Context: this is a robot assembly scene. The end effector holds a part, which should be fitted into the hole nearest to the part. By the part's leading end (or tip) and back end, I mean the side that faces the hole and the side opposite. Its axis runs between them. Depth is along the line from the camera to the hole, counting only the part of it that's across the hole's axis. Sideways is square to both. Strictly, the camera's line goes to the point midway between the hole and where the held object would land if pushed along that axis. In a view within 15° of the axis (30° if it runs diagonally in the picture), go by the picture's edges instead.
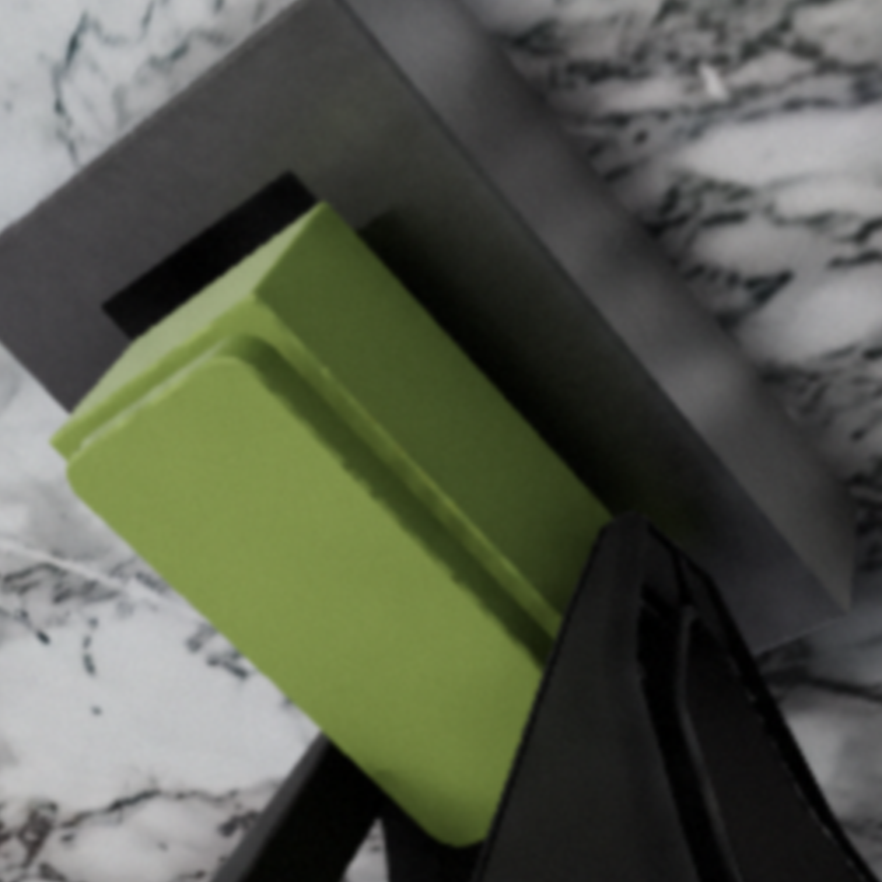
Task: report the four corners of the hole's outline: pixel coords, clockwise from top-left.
(98, 306), (289, 168), (648, 584), (447, 676)

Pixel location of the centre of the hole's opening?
(375, 446)

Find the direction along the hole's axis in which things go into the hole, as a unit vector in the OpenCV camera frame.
[0.21, -0.48, 0.85]

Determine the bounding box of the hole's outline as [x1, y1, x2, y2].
[98, 168, 648, 676]

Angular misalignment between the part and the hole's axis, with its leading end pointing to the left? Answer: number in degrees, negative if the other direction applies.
0

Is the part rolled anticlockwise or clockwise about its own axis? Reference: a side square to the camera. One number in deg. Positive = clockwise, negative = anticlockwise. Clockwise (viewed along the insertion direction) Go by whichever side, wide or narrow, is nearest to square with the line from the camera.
27

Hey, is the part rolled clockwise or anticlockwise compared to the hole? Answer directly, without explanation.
anticlockwise

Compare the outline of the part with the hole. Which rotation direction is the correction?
Clockwise

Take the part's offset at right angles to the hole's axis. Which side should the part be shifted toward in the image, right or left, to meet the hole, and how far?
Left, 6 mm

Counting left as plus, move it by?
6 mm

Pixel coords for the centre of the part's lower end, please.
(421, 480)

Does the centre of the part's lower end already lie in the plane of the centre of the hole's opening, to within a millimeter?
no

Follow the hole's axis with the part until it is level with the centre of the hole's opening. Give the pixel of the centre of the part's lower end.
(440, 442)

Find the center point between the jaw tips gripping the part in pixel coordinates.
(528, 632)

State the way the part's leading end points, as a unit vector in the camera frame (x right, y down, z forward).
[0.21, -0.49, 0.85]

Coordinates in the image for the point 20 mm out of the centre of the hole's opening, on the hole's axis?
(313, 557)

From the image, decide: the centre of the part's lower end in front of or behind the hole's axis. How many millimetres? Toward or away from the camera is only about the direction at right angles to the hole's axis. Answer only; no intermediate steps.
5 mm in front

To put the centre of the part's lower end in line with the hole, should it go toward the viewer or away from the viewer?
away

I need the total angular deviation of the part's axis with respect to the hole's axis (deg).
0
